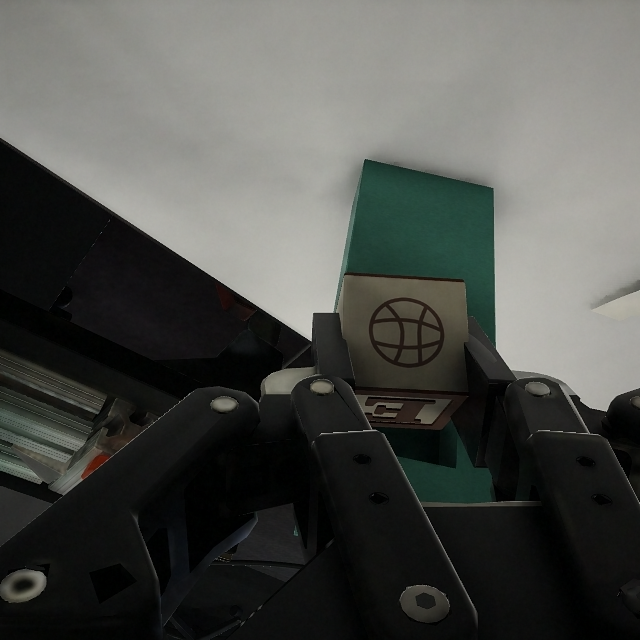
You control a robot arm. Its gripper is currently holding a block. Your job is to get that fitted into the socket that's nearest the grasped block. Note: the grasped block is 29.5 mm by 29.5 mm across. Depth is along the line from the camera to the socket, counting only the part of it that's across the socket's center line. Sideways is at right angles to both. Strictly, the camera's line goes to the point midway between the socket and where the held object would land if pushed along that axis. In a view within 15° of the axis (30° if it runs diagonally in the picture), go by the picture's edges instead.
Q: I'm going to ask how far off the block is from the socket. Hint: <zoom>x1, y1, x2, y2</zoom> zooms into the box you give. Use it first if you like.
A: <zoom>250, 220, 520, 490</zoom>
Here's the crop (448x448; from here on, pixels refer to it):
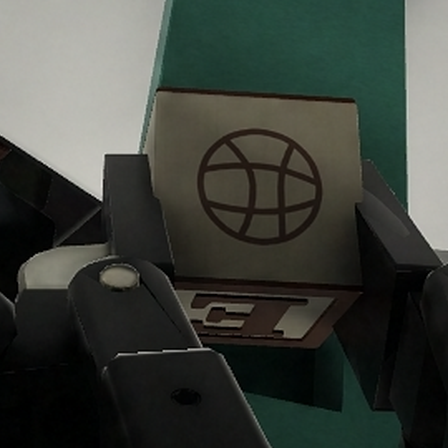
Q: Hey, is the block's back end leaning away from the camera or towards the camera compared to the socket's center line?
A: towards
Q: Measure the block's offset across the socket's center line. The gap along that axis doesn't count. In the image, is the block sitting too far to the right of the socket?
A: No
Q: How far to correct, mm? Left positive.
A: -8.8 mm
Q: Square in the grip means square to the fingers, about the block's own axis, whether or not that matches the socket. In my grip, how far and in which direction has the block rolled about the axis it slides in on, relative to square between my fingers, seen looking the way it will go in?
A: 3° clockwise
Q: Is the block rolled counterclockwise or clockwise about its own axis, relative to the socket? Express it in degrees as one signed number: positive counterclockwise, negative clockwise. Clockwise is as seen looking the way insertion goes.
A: +8
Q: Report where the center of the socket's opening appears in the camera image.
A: [257, 312]
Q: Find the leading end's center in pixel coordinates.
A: [225, 256]
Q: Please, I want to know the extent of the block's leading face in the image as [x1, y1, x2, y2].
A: [133, 168, 318, 348]
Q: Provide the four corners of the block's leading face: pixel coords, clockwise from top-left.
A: [137, 168], [311, 178], [318, 348], [133, 339]
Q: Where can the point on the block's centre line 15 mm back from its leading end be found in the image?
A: [241, 222]
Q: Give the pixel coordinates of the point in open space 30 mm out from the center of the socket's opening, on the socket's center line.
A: [308, 214]
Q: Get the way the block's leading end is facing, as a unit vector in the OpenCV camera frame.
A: [-0.07, 0.41, 0.91]
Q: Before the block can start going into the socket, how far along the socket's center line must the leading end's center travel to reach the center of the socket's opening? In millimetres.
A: 12.4 mm
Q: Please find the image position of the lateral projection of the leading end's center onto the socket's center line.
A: [276, 275]
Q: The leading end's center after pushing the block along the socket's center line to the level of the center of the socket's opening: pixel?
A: [208, 294]
